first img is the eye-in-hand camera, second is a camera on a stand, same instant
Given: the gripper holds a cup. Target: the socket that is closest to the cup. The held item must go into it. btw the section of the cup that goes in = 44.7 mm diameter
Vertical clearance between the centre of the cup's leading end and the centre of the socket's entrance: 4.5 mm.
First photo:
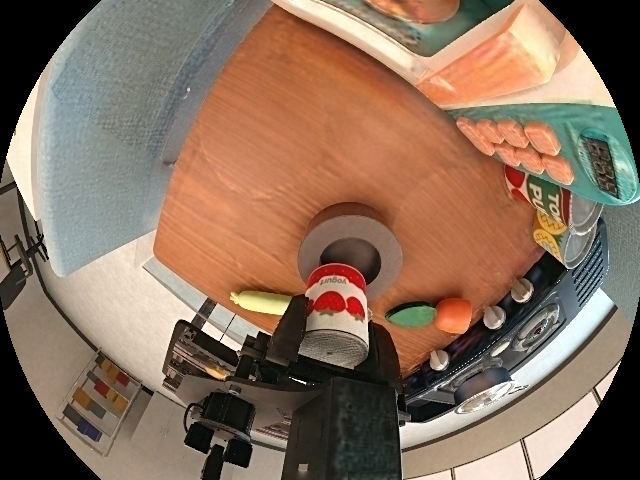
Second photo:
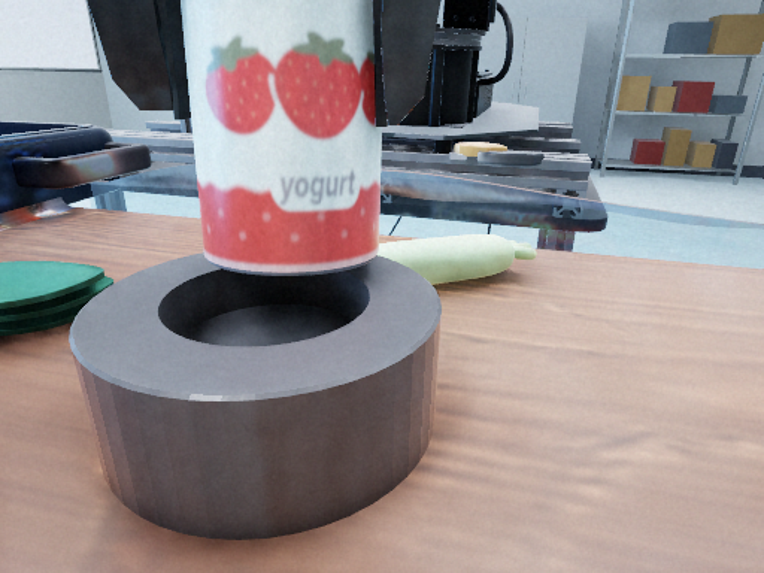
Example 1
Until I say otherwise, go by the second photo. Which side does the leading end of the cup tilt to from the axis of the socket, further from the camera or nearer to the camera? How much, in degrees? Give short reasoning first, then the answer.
If it were straight, the cup would be seen about 71° from end-on
It's seen about 76° from end-on
Its rear end leans 76 - 71 = 5° further from the camera, so its leading end points nearer to the camera
=> Nearer, 5°

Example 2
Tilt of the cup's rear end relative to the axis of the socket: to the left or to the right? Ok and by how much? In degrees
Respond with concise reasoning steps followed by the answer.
Leading end at (294,253)
50 mm back along its center line: (287,44)
If it were straight, that would be at (282,42)
The difference has a component of 5.3 px to the right
At about 4.44 px/mm, that's 5.3 / 4.44 = 1.2 mm
Its rear end leans asin(1.2 / 50) = 1° that way, so its leading end points to the left
=> Right, 1°

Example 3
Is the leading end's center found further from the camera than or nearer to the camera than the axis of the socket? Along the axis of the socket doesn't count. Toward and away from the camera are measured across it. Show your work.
The second photo: leading end at (294,253), socket at (268,296)
The first photo: leading end at (336,285), socket at (350,265)
Let g be the gap along the axis, d the offset away from the second photo's camera, and s the offset to the right in the second photo
s ≈ 7.0 mm
In the second photo it looks 10.8 mm out along the axis: 0.92 g + 0.4 d - 0.01 s = 10.8
In the first photo it looks 14.6 mm out along the axis: 0.55 g + 0.8 d - 0.23 s = 14.6
Solving: g = 4.3 mm, d = 17.3 mm
=> Further

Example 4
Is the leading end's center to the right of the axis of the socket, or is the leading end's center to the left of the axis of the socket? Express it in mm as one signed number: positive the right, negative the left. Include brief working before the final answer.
Leading end at (294,253), socket at (268,296)
Gap along the axis ≈ 4.5 mm
Pushed straight in, it lands at (294,269)
Its miss has a component of 28.5 px to the right
Scale that way ≈ 4.08 px/mm
Offset = 28.5 / 4.08 = 7.0 mm
=> +7.0

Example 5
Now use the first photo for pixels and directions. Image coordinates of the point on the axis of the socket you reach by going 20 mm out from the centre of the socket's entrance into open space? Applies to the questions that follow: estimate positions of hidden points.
(351,281)

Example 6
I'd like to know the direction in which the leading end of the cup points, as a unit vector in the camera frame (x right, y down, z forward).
[0.12, -0.52, 0.85]

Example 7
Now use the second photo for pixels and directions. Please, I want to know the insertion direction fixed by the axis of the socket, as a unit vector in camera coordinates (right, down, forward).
[-0.01, 0.92, 0.39]

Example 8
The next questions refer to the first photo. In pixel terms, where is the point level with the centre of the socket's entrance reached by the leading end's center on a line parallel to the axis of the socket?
(336,281)
